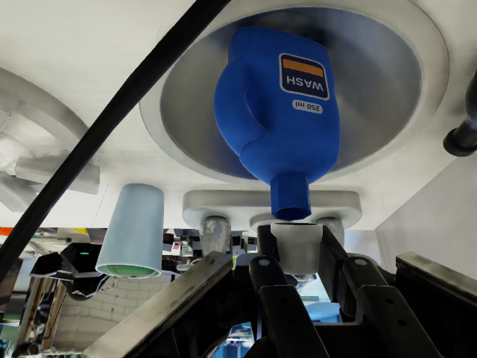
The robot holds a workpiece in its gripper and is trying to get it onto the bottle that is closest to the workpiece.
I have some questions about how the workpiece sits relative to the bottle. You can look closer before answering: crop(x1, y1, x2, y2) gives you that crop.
crop(230, 180, 350, 300)
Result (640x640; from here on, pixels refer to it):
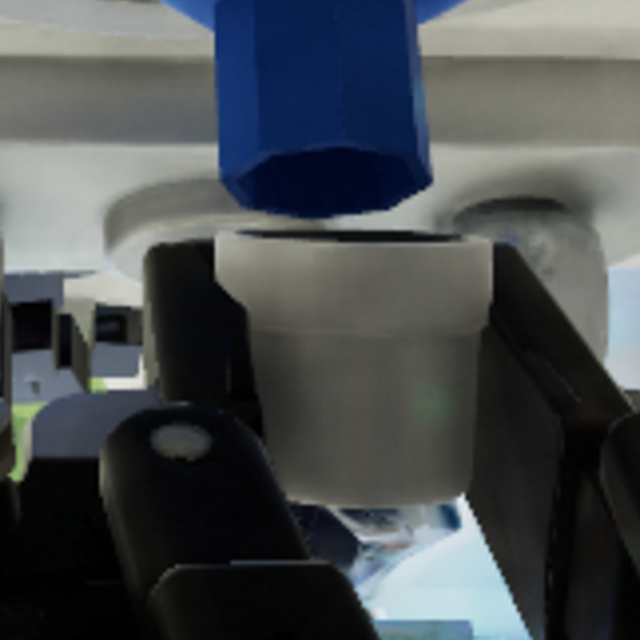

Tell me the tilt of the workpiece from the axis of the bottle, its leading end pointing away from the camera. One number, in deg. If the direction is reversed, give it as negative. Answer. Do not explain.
-23

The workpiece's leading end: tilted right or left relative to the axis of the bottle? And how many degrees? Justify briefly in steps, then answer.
Leading end at [351, 235]
20 mm back along its center line: [351, 453]
If it were straight, that would be at [369, 450]
The difference has a component of 17.3 px left
At about 11.26 px/mm, that's 17.3 / 11.26 = 1.5 mm
Its rear end leans asin(1.5 / 20) = 4° that way, so its leading end points right
Answer: 4 deg right

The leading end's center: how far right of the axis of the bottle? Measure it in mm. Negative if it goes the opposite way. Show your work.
Leading end at [351, 235], bottle at [326, 182]
Gap along the axis ≈ 5.3 mm
Pushed straight on, it lands at [347, 182]
Its miss has a component of 21.0 px right
Scale that way ≈ 10.68 px/mm
Offset = 21.0 / 10.68 = 2.0 mm
Answer: 2.0

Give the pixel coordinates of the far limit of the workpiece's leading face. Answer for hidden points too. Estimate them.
[354, 228]

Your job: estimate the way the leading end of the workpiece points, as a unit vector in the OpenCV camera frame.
[0.01, -1.00, 0.08]
